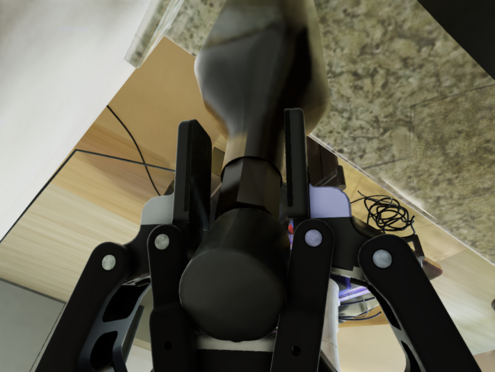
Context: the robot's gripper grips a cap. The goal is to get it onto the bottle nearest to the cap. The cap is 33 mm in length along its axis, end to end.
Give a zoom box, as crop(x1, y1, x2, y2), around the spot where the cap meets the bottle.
crop(130, 142, 360, 372)
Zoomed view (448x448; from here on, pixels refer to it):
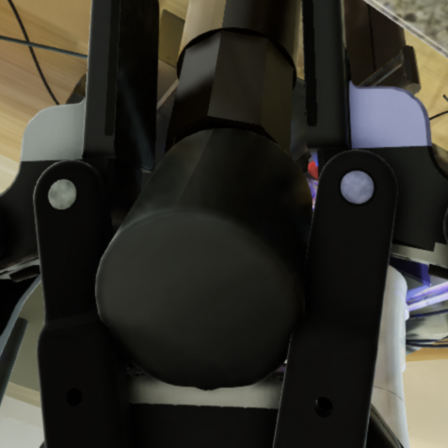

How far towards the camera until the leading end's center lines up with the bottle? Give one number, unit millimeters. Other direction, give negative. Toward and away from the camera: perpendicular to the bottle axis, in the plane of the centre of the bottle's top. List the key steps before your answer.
Leading end at (231, 200), bottle at (224, 161)
Gap along the axis ≈ 7.6 mm
Pushed straight on, it lands at (235, 169)
Its miss has a component of 6.9 px farther from the camera
Scale that way ≈ 3.29 px/mm
Offset = 6.9 / 3.29 = 2.1 mm
Answer: 2.1

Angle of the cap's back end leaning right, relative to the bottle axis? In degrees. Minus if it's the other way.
-6

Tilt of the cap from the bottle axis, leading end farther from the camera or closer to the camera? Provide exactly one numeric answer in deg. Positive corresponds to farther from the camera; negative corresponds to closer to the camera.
23

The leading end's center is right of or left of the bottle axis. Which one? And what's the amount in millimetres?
2.3 mm right

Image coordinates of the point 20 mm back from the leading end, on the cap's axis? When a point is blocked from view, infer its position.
(211, 260)

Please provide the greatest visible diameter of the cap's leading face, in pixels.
162

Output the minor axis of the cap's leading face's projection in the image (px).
142

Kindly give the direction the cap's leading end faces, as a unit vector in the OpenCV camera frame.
[0.16, -0.32, 0.93]

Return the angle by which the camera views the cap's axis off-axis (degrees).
30
